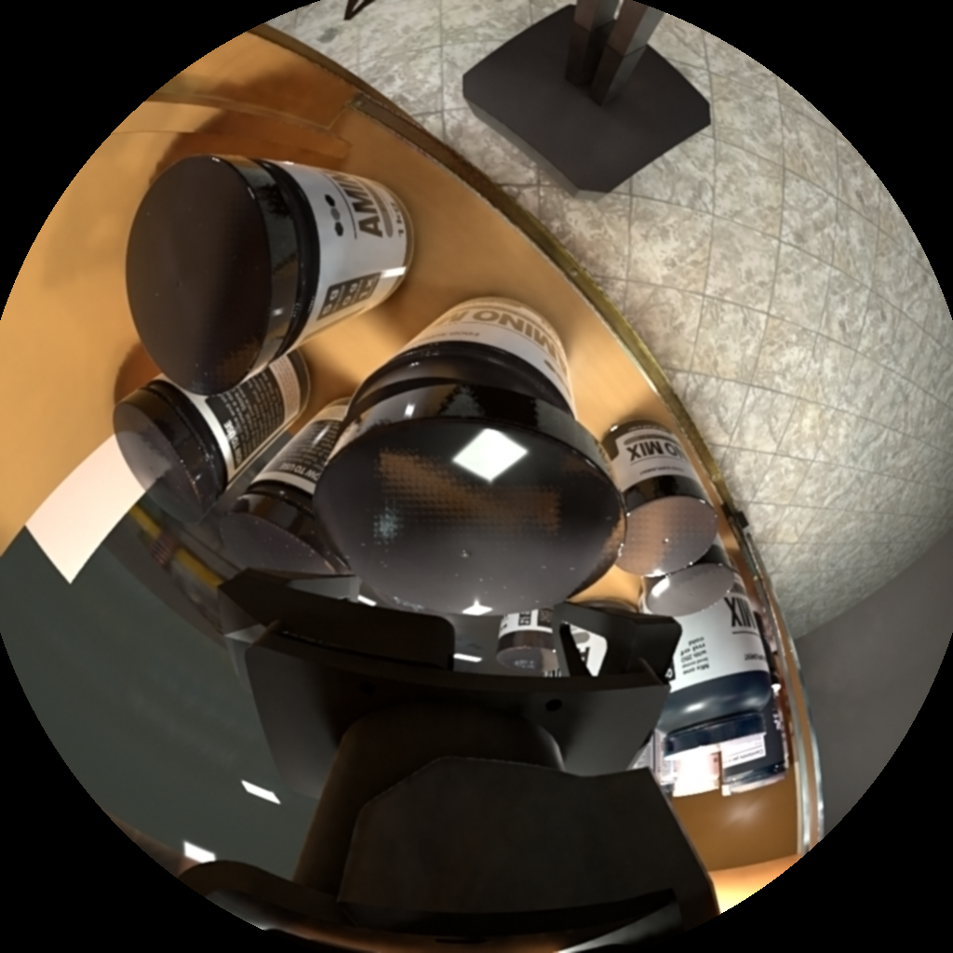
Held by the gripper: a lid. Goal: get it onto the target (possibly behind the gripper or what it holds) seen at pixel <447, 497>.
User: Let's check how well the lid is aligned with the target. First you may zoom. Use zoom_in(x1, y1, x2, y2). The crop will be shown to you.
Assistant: zoom_in(270, 310, 730, 770)
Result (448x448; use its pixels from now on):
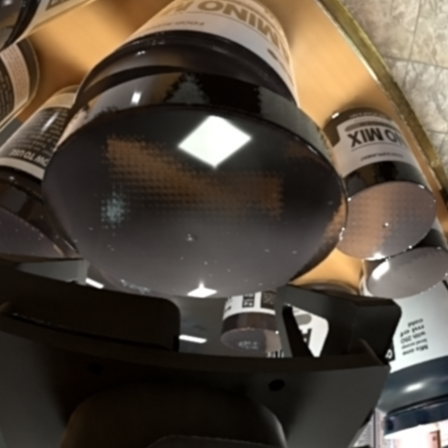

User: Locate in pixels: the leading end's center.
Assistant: [195, 200]

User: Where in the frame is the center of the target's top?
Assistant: [172, 182]

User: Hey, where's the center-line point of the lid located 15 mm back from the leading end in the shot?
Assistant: [191, 228]

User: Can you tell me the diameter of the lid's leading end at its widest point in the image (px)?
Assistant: 282 px

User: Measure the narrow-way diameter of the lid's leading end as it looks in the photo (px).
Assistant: 195 px

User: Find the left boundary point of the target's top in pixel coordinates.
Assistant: [60, 147]

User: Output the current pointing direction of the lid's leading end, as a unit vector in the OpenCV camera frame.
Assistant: [0.07, -0.69, 0.72]

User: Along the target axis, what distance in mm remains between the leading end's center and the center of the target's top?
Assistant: 10 mm

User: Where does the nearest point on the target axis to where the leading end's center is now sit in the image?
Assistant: [167, 197]

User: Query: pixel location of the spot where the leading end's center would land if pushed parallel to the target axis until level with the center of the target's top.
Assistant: [199, 184]

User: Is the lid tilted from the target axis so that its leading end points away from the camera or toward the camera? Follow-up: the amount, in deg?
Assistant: Toward, 4°

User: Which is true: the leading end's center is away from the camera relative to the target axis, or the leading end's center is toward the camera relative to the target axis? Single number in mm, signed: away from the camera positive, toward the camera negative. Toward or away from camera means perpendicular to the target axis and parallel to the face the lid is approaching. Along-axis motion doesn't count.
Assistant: -4

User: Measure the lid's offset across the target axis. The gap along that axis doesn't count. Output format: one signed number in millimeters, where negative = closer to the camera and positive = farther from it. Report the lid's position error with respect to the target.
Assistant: -4

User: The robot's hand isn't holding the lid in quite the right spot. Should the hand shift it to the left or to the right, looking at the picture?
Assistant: It should shift it to the left.

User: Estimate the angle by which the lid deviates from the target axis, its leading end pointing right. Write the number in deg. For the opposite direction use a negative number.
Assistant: -6
